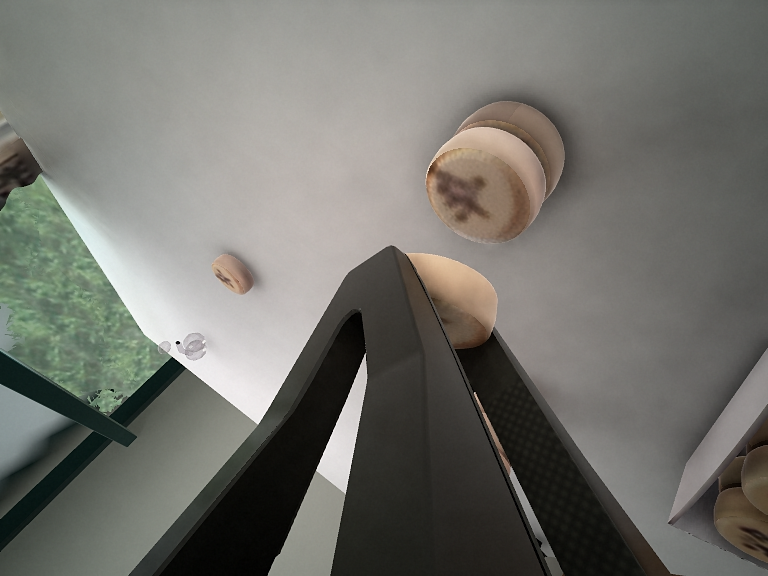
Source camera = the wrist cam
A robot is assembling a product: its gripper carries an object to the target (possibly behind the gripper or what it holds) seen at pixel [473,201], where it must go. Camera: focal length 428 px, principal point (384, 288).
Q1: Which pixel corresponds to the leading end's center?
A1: (437, 284)
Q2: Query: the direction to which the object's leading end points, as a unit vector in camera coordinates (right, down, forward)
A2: [0.30, -0.86, 0.42]
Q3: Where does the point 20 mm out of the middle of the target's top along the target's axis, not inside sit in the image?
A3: (430, 257)
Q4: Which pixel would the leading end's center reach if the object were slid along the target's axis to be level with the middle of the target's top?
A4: (475, 231)
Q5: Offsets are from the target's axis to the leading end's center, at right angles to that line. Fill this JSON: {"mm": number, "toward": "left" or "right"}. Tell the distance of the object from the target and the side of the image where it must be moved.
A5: {"mm": 4.4, "toward": "left"}
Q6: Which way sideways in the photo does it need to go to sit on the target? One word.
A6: left
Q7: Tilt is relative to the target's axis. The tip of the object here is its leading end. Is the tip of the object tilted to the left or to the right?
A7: The tip is tilted to the left.
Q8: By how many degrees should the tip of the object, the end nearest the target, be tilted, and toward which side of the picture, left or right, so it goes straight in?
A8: 17.5° to the right
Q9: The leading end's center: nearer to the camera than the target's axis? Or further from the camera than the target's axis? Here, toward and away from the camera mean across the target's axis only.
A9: Further
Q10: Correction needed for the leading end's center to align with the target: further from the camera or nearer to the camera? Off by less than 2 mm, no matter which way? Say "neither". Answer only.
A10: Nearer
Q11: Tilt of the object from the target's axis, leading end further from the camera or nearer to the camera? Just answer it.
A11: Nearer
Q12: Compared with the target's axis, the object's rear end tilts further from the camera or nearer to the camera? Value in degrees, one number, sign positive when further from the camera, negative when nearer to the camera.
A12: 5.8
